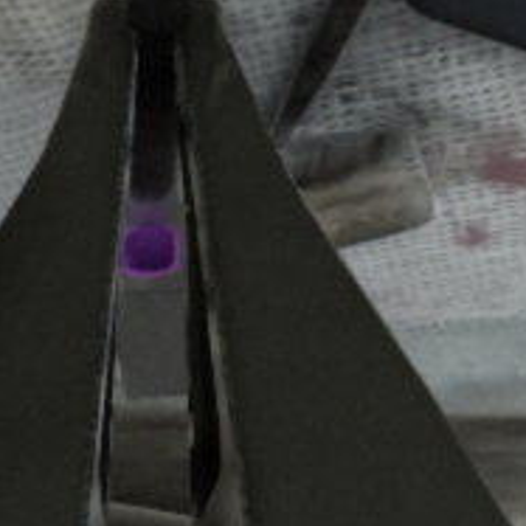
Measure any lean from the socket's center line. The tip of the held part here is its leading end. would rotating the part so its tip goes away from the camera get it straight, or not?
no

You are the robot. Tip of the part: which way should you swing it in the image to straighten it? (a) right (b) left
a

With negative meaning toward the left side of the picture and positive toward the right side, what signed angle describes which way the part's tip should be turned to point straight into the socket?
+4°

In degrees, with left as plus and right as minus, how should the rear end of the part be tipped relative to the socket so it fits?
+4°

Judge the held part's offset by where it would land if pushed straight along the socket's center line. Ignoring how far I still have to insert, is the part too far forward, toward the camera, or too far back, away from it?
It's too far back.

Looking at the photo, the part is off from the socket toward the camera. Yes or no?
No
